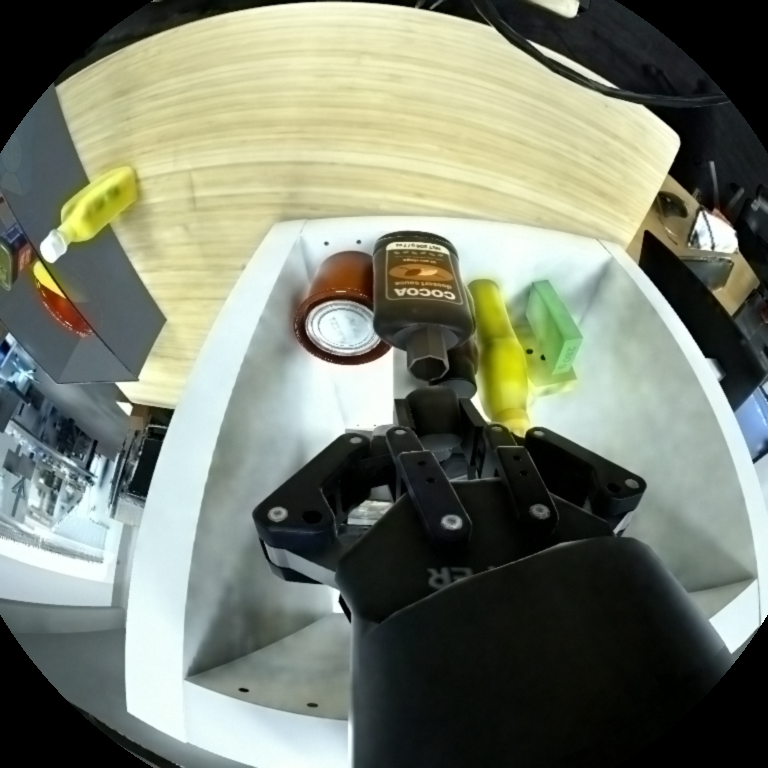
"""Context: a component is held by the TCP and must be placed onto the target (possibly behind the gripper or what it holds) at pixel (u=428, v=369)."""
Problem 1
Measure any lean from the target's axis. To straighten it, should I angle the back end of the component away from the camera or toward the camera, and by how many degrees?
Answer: Toward the camera, 4 degrees
